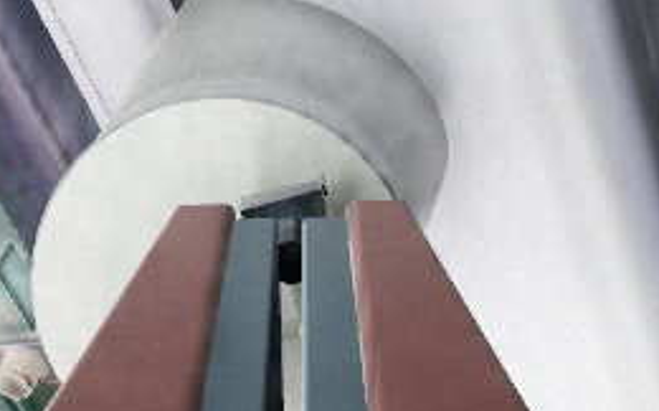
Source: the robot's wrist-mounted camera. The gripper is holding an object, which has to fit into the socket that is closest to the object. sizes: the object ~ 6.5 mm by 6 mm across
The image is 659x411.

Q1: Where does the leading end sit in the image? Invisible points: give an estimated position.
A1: [292, 217]
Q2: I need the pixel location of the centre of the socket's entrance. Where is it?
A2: [224, 293]
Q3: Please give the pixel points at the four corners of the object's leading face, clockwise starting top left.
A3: [240, 196], [324, 173], [342, 239], [260, 261]
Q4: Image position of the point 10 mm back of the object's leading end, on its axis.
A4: [291, 259]
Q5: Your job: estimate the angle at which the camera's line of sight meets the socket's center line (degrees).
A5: 14
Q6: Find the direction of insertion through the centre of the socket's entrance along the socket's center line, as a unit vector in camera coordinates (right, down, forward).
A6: [0.02, -0.32, 0.95]
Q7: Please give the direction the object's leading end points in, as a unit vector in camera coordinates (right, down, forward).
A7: [0.00, -0.41, 0.91]
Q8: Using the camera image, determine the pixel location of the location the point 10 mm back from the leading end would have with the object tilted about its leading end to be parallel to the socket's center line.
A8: [288, 245]
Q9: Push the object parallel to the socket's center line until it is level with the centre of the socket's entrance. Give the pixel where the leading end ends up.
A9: [292, 213]
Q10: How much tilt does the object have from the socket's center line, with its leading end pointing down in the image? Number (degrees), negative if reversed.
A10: -6
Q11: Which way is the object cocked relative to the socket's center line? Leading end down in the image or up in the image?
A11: up
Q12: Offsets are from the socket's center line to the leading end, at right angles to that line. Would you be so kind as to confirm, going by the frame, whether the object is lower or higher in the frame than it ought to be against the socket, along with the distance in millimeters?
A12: Higher, 6.3 mm
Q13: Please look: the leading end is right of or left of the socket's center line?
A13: right
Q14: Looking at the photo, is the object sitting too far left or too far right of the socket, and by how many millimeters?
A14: Too far right, 5.3 mm
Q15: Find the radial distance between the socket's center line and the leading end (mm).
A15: 8.2
